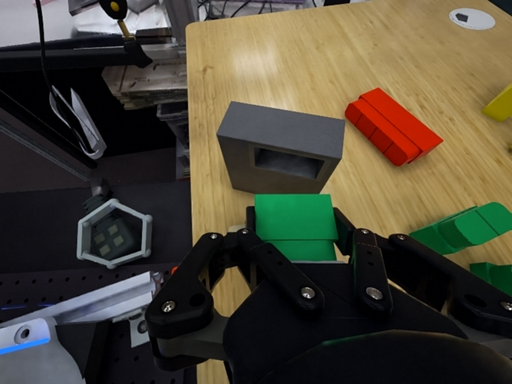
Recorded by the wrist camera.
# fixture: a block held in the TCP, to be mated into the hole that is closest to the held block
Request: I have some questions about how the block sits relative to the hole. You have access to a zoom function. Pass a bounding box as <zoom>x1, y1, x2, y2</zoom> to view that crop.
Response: <zoom>190, 110, 370, 290</zoom>
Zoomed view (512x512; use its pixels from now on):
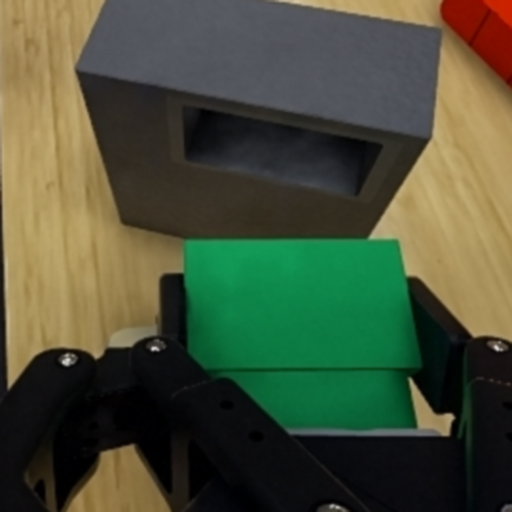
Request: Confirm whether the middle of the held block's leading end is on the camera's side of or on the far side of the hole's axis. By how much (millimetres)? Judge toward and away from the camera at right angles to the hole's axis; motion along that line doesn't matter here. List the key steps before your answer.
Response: Leading end at [283, 261], hole at [274, 153]
Gap along the axis ≈ 37.4 mm
Pushed straight in, it lands at [303, 163]
Its miss has a component of 4.9 px away from the camera
Scale that way ≈ 1.67 px/mm
Offset = 4.9 / 1.67 = 2.9 mm
Answer: far side, 2.9 mm
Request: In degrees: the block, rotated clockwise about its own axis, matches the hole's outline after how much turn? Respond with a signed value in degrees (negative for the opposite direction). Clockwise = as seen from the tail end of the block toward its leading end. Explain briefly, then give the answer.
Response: Across its leading end, its midline runs from [183, 261] to [382, 260]
Matched to the hole, that would run from [183, 263] to [383, 259]
So it's rolled about 2° clockwise
Answer: -2
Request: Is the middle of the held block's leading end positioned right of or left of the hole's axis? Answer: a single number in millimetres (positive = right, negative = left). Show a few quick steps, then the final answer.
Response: Leading end at [283, 261], hole at [274, 153]
Gap along the axis ≈ 37.4 mm
Pushed straight in, it lands at [303, 163]
Its miss has a component of 30.7 px right
Scale that way ≈ 2.95 px/mm
Offset = 30.7 / 2.95 = 10.4 mm
Answer: 10.4
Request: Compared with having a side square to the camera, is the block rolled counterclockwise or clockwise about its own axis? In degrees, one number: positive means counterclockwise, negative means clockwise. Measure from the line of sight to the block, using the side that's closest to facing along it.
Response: -12
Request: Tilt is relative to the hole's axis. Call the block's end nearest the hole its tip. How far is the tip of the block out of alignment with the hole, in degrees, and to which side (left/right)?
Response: 15 degrees, left
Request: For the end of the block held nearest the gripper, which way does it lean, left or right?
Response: right
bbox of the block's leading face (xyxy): [183, 238, 399, 280]
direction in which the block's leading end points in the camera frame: [-0.01, -0.89, 0.46]
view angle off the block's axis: 66 degrees
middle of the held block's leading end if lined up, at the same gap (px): [251, 250]
